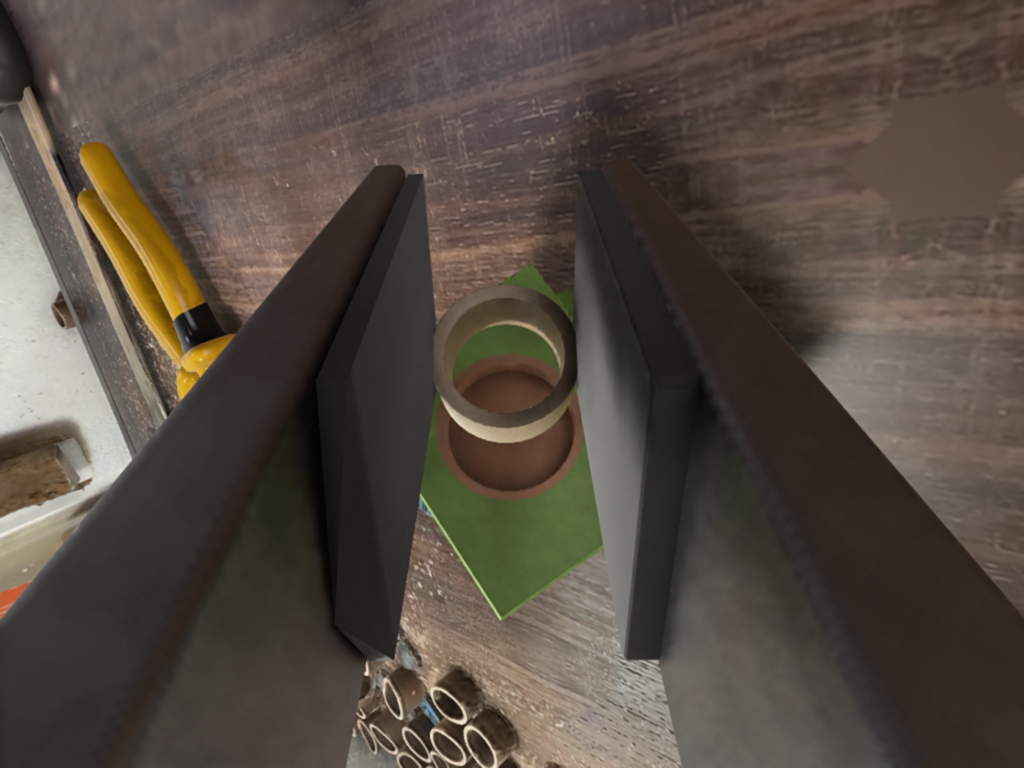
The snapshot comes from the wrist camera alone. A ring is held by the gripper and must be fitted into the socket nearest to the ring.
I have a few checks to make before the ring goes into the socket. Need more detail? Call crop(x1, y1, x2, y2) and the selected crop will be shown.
crop(340, 260, 660, 580)
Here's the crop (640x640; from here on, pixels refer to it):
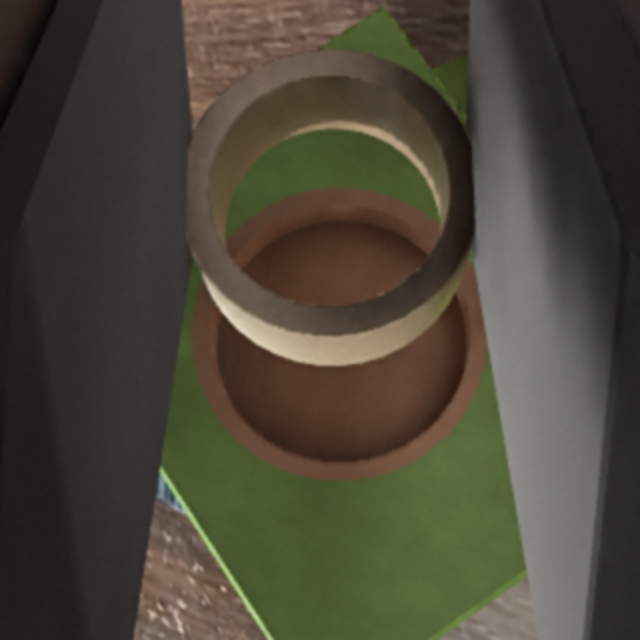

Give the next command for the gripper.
It's lined up and straight, so guide it straight in.
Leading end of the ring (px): (332, 231)
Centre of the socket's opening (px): (339, 330)
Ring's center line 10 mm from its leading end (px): (329, 192)
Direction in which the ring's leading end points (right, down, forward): [0.01, 0.26, 0.97]

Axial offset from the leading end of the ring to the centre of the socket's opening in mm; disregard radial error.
Can't tell exactly from nearly end-on: probably 31 to 45 mm. A side view would help.
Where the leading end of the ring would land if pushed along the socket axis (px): (343, 314)
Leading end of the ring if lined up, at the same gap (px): (327, 252)
